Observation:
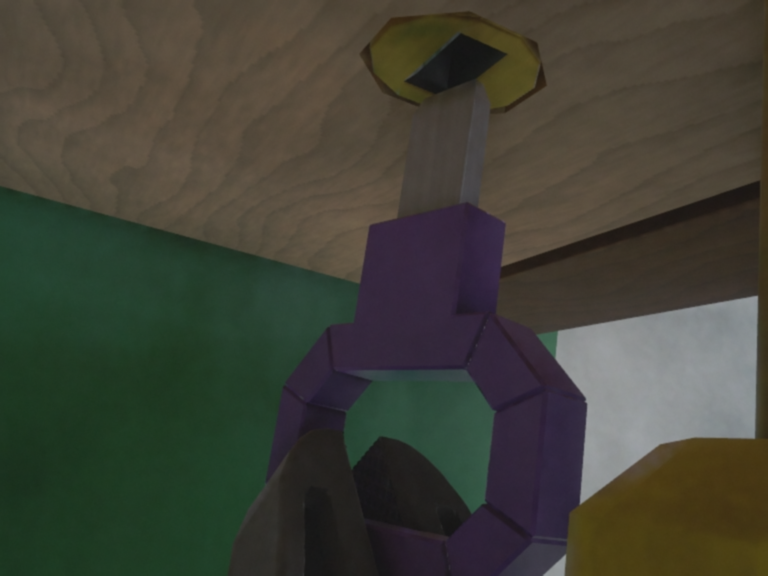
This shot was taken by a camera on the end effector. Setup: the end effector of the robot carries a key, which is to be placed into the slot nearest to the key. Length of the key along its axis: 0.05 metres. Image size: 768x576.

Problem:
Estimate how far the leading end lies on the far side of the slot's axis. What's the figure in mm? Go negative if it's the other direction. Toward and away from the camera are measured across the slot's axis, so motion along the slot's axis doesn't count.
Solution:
0

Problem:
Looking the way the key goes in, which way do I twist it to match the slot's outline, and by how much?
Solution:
Counterclockwise, 16°

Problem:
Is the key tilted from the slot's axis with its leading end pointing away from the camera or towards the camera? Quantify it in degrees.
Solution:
1° away

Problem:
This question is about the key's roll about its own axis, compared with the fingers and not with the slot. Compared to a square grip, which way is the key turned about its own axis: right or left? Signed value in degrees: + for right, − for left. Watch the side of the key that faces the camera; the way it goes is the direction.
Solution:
+13

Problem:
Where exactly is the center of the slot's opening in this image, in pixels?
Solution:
(452, 68)

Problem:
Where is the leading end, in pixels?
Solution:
(453, 90)

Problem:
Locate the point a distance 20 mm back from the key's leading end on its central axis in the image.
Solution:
(428, 267)

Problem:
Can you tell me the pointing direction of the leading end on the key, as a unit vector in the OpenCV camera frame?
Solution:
[0.15, -0.96, 0.25]

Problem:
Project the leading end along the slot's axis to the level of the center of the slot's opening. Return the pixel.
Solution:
(456, 69)
